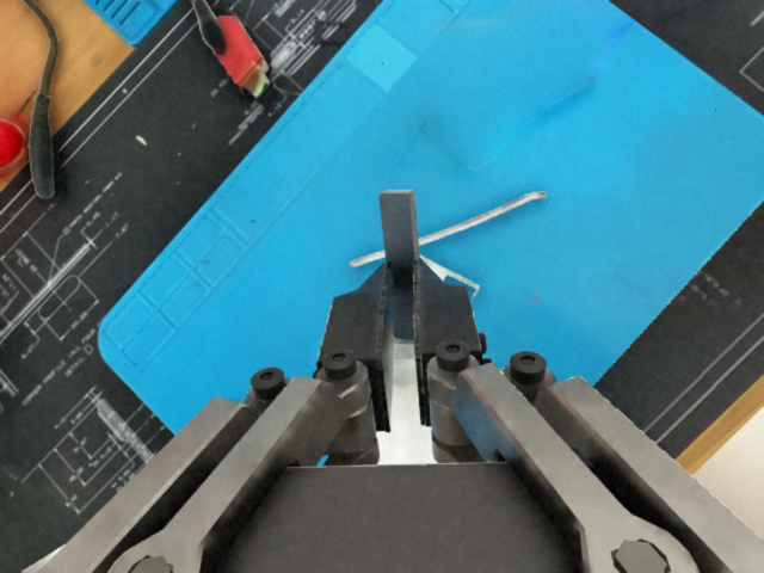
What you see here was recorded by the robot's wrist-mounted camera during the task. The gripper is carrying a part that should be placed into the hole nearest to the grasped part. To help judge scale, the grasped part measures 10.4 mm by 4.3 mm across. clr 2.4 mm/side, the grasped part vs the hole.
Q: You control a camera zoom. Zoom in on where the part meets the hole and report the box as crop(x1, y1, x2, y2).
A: crop(320, 220, 500, 400)
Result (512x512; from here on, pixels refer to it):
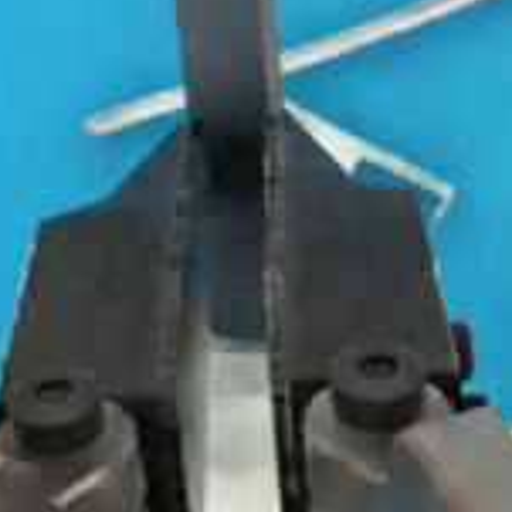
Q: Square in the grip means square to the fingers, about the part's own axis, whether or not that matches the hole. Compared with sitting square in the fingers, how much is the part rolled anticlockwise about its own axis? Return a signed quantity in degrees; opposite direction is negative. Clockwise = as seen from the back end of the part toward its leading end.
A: -23
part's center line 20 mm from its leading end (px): (241, 180)
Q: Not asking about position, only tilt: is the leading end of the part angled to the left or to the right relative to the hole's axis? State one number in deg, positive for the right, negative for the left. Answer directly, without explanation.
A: 3
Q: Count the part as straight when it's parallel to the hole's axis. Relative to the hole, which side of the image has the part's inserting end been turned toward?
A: Right
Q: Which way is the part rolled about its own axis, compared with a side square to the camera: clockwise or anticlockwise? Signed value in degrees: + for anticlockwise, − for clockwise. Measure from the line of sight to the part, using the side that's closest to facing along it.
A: -25
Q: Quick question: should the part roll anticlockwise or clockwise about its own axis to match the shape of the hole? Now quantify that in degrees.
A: anticlockwise, 19 degrees
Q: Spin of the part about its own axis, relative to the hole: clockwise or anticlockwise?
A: clockwise
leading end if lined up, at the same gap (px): (235, 357)
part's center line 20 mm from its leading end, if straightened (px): (251, 178)
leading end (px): (256, 334)
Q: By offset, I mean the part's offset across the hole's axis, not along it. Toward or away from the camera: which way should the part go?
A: Toward the camera
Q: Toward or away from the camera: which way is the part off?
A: Away from the camera
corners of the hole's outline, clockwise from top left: (174, 353), (303, 354), (300, 398), (166, 395)
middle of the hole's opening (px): (235, 374)
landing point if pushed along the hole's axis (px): (257, 351)
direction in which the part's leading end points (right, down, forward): [0.11, 0.90, 0.43]
